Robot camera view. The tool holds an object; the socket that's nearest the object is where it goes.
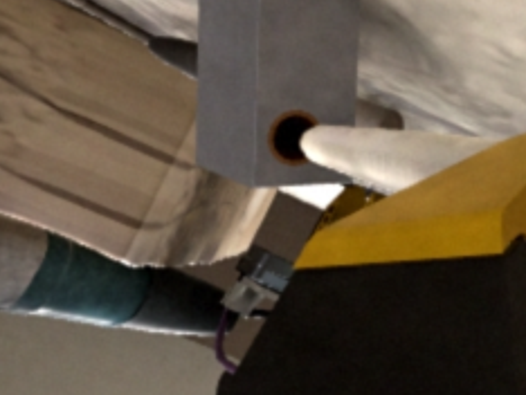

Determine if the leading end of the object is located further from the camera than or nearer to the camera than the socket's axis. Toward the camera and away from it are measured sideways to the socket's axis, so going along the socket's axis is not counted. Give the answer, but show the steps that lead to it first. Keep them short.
Leading end at (311, 141), socket at (295, 138)
Gap along the axis ≈ 17.2 mm
Pushed straight in, it lands at (281, 133)
Its miss has a component of 15.1 px nearer to the camera
Scale that way ≈ 3.67 px/mm
Offset = 15.1 / 3.67 = 4.1 mm
Final answer: Nearer

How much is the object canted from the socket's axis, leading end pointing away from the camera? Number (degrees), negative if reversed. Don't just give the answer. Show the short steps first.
If it were straight, the object would be seen about 27° from end-on
It's seen about 28° from end-on
Its rear end leans 28 - 27 = 1° further from the camera, so its leading end points nearer to the camera
Final answer: -1

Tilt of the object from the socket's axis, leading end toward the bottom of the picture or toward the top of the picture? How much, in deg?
1° down
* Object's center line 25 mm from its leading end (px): (366, 154)
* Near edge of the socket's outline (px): (273, 132)
